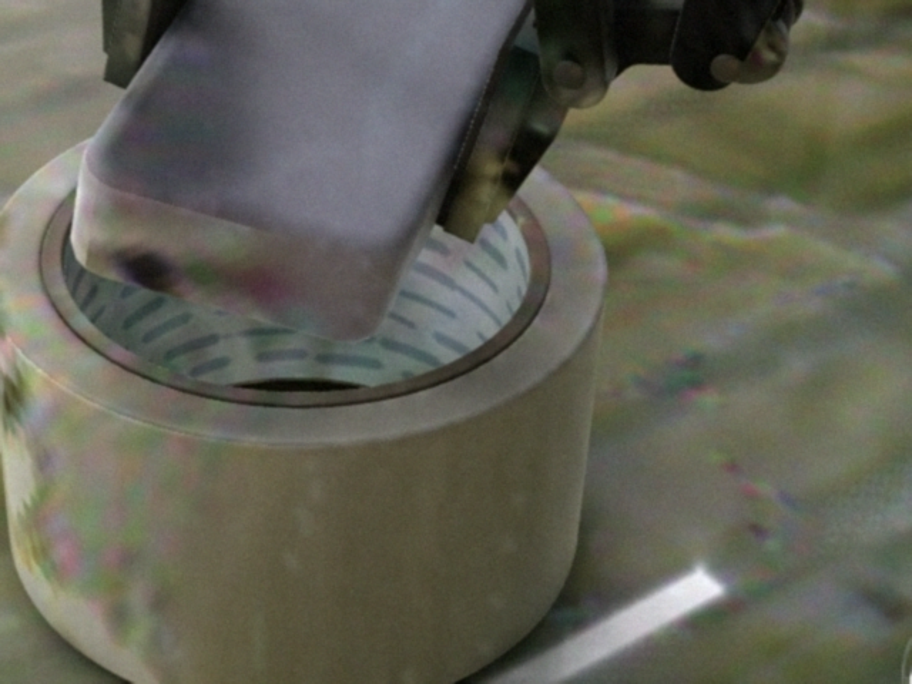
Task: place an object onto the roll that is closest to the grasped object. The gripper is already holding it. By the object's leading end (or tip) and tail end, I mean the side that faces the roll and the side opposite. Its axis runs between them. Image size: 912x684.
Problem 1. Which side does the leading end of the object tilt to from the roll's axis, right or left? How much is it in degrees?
10 deg left
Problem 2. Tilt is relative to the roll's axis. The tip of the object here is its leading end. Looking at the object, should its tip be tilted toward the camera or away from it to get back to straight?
toward
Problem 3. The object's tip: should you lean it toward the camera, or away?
toward
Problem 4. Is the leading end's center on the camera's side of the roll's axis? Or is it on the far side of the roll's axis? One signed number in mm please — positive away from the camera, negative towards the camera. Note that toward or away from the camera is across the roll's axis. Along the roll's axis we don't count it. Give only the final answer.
-0.6
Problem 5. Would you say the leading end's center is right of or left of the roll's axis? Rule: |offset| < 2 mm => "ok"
ok
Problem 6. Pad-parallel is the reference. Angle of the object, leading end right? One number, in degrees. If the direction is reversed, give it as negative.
0
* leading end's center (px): (298, 168)
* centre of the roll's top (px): (298, 248)
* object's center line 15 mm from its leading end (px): (315, 103)
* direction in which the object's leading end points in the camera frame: [-0.23, 0.58, 0.78]
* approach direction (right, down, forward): [-0.05, 0.80, 0.59]
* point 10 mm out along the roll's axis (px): (299, 195)
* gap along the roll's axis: 15.3 mm
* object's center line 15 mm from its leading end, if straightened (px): (298, 83)
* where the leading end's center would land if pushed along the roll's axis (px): (297, 250)
